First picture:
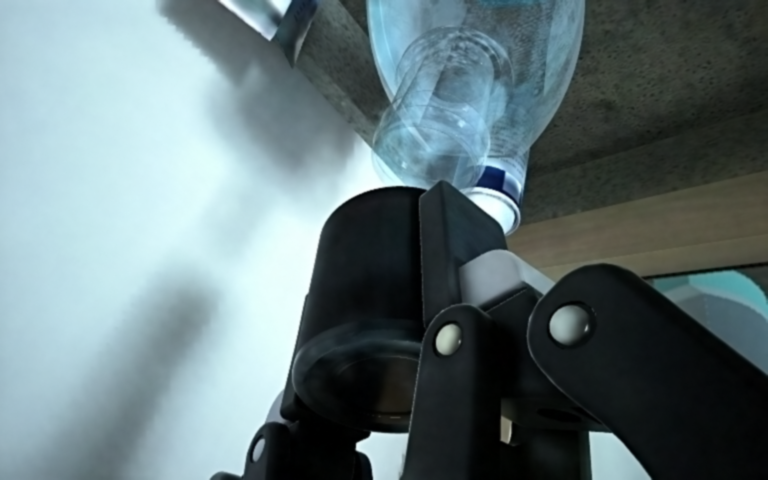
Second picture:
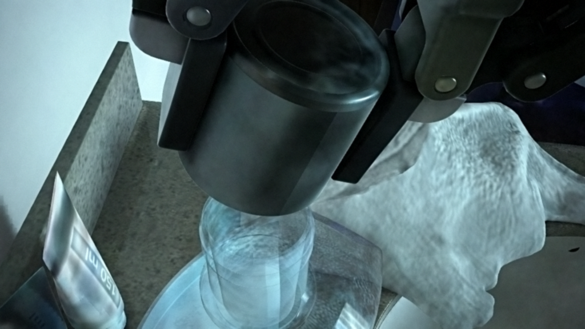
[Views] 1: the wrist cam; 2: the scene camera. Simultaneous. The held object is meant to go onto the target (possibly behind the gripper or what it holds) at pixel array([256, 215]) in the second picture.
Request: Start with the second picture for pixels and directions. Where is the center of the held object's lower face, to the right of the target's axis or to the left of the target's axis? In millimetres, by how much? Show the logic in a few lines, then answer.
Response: Leading end at (253, 152), target at (256, 215)
Gap along the axis ≈ 30.0 mm
Pushed straight on, it lands at (255, 217)
Its miss has a component of 1.7 px left
Scale that way ≈ 3.21 px/mm
Offset = 1.7 / 3.21 = 0.5 mm
Answer: left, 0.5 mm

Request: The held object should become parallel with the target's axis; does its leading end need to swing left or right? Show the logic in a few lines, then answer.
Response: Leading end at (253, 152)
30 mm back along its center line: (291, 73)
If it were straight, that would be at (251, 66)
The difference has a component of 40.1 px right
At about 4.24 px/mm, that's 40.1 / 4.24 = 9.5 mm
Its back end leans asin(9.5 / 30) = 18° that way, so its leading end points left
Answer: right

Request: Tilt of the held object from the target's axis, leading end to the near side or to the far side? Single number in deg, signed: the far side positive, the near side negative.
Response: 2

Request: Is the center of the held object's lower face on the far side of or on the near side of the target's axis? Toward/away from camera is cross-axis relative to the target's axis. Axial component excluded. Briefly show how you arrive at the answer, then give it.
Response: The second picture: leading end at (253, 152), target at (256, 215)
The first picture: leading end at (397, 248), target at (423, 168)
Let g be the gap along the axis, d the offset away from the second picture's camera, and s the offset to the right in the second picture
s ≈ -0.5 mm
In the second picture it looks 17.2 mm out along the axis: 0.59 g + 0.81 d = 17.2
In the first picture it looks 22.4 mm out along the axis: 0.73 g - 0.34 d - 0.6 s = 22.4
Solving: g = 30.0 mm, d = -0.6 mm
Answer: near side
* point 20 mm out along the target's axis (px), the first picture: (406, 217)
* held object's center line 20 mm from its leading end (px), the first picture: (394, 305)
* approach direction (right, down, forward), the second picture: [-0.03, 0.66, 0.75]
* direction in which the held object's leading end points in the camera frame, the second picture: [-0.35, 0.60, 0.72]
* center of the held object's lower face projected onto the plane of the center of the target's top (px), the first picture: (424, 171)

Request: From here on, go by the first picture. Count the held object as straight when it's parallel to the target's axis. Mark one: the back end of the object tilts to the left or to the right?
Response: right

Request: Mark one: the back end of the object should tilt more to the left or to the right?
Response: left
